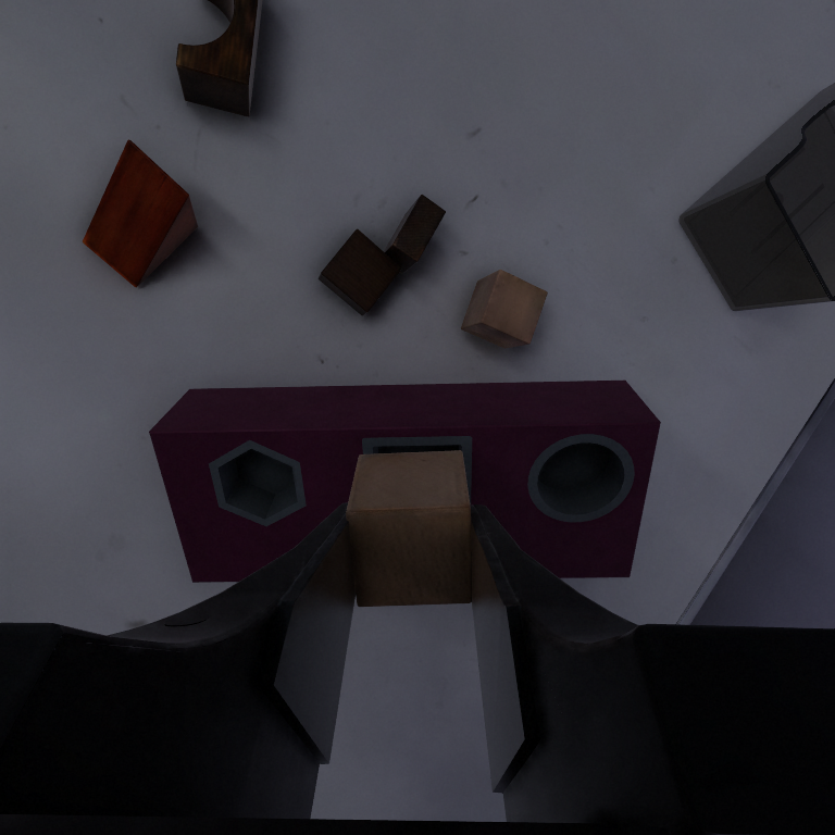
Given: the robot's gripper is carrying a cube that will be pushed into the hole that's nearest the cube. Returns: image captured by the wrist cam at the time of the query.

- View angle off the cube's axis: 33°
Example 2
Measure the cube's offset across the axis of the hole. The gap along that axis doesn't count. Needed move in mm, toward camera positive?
-15 mm
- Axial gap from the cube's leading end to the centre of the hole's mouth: 30 mm
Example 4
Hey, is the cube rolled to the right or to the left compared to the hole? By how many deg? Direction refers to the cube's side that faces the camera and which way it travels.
1° left
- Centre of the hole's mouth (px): (418, 482)
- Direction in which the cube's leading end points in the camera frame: [0.01, -0.41, 0.91]
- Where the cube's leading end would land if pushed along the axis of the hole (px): (414, 446)
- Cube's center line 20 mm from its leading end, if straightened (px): (411, 538)
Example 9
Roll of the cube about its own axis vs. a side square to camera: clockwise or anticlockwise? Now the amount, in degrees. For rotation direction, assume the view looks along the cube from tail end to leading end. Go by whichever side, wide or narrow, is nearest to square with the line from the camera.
5° anticlockwise
